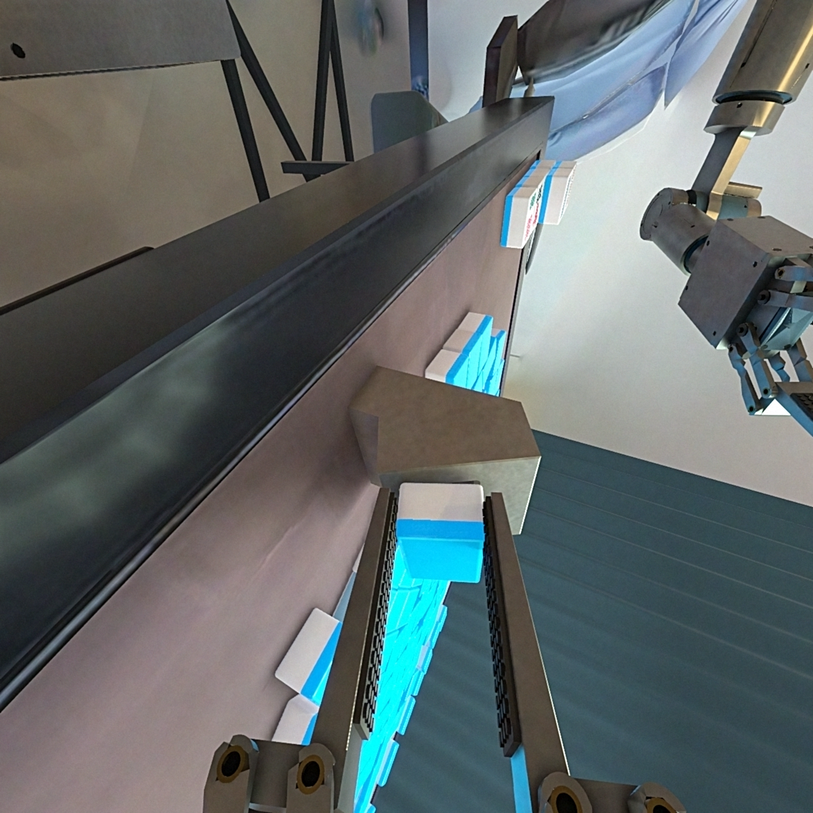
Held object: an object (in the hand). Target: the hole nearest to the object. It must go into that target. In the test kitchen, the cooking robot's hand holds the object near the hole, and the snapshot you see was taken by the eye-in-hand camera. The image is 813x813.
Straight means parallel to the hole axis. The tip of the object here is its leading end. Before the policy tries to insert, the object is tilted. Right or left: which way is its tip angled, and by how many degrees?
Right, 7 degrees

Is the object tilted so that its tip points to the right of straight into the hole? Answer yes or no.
yes

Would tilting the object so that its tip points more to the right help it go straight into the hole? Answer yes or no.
no

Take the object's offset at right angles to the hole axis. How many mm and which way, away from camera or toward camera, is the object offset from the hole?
5.7 mm toward the camera.
